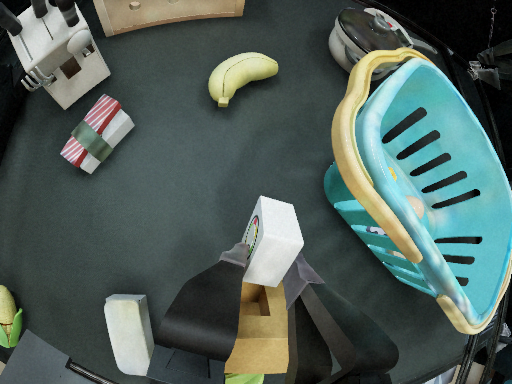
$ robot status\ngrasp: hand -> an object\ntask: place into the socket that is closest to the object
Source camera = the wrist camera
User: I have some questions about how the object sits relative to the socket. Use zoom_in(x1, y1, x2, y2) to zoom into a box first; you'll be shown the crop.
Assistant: zoom_in(130, 164, 350, 384)
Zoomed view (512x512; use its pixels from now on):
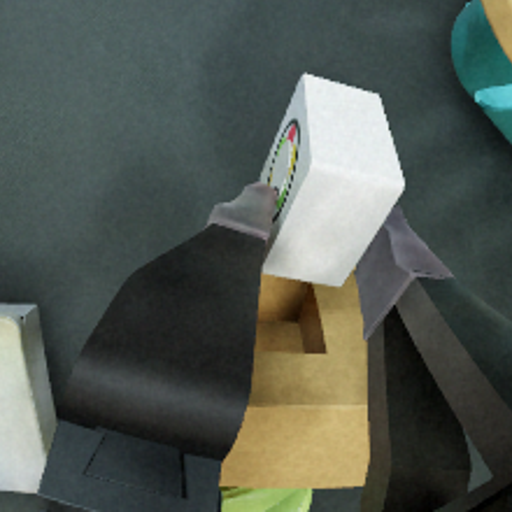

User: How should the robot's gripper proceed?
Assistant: Swing the object's tail end 11 degrees to the left and 12 degrees further from the camera, pivoting on its leading end. Shift the object 2 mm to the right and 8 mm further from the camera. Then push it straight in.

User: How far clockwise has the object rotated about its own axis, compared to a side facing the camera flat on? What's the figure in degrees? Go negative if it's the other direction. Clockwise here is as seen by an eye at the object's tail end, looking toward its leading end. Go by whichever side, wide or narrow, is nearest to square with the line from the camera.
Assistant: -21

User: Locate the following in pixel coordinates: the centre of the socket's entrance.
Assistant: (284, 310)

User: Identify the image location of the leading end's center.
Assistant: (296, 229)

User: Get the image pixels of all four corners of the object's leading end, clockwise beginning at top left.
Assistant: (260, 175), (327, 191), (339, 290), (257, 275)

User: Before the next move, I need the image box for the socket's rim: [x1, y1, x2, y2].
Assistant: [246, 271, 328, 354]

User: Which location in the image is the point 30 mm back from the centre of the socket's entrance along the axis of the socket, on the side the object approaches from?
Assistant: (302, 234)

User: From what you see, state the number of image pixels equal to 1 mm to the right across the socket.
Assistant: 3.2

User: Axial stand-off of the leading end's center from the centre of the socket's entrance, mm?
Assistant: 36 mm

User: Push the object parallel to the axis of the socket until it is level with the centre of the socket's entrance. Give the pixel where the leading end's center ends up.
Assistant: (274, 324)

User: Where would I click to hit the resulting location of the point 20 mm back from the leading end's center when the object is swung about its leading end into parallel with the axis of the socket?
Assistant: (311, 164)
